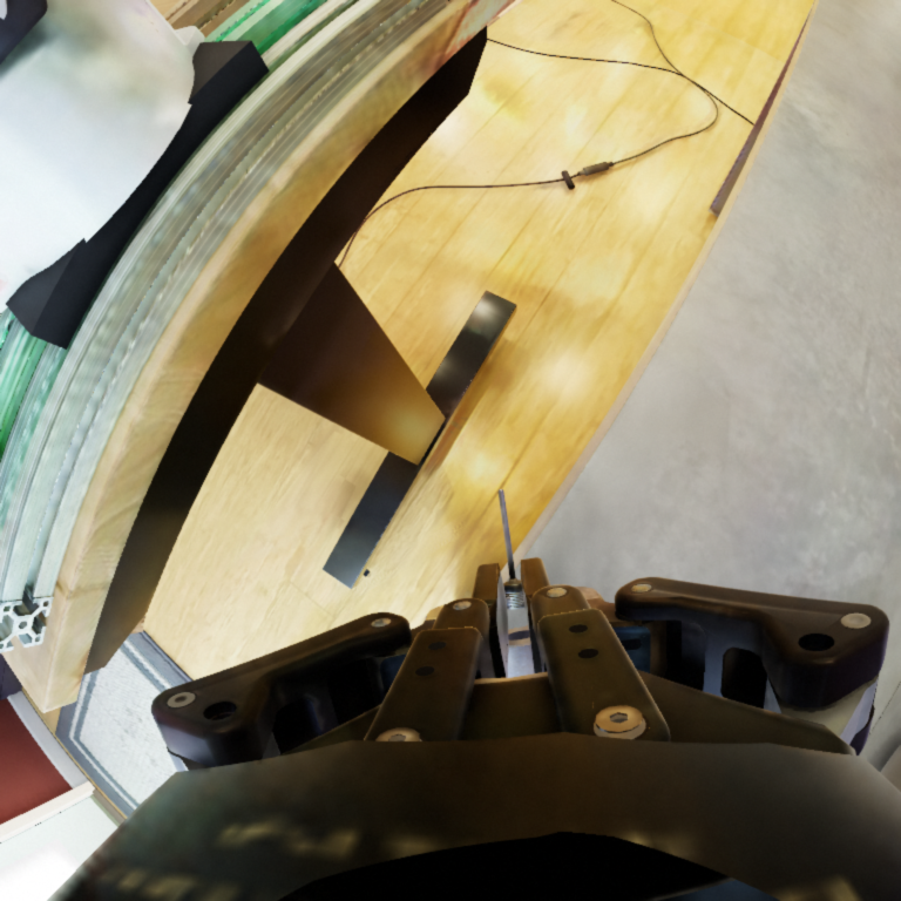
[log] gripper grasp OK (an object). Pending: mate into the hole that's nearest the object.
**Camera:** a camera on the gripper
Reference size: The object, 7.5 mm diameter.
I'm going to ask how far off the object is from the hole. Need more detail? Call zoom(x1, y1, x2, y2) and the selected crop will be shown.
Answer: zoom(470, 520, 640, 690)
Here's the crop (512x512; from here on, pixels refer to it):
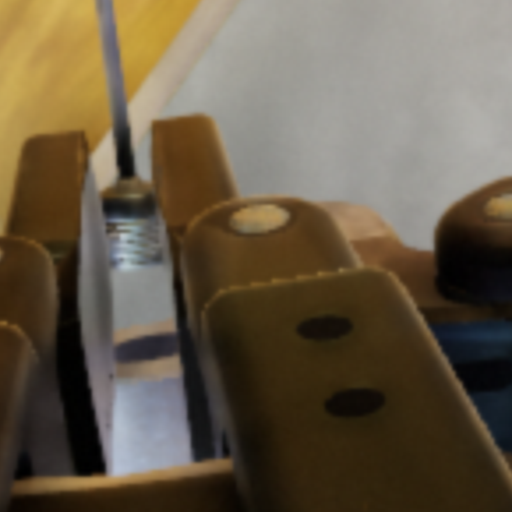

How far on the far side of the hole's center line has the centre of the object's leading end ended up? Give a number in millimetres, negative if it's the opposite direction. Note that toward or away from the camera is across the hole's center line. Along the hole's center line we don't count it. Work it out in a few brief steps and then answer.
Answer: Leading end at [138, 261], hole at [151, 347]
Gap along the axis ≈ 11.1 mm
Pushed straight in, it lands at [153, 359]
Its miss has a component of 12.6 px towards the camera
Scale that way ≈ 2.35 px/mm
Offset = 12.6 / 2.35 = 5.4 mm
So: -5.4

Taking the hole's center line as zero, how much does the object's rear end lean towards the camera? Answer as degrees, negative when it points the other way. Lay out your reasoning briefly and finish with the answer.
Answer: If it were straight, the object would be seen about 79° from end-on
It's seen about 76° from end-on
Its rear end leans 79 - 76 = 3° towards the camera, so its leading end points away from the camera
So: +3

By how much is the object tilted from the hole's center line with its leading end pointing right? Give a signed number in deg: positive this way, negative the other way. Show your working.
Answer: Leading end at [138, 261]
20 mm back along its center line: [114, 79]
If it were straight, that would be at [109, 79]
The difference has a component of 5.3 px right
At about 9.48 px/mm, that's 5.3 / 9.48 = 0.6 mm
Its rear end leans asin(0.6 / 20) = 2° that way, so its leading end points left
So: -2
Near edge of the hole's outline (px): [153, 360]
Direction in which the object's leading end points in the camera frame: [0.14, 0.98, -0.11]
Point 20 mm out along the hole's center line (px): [124, 175]
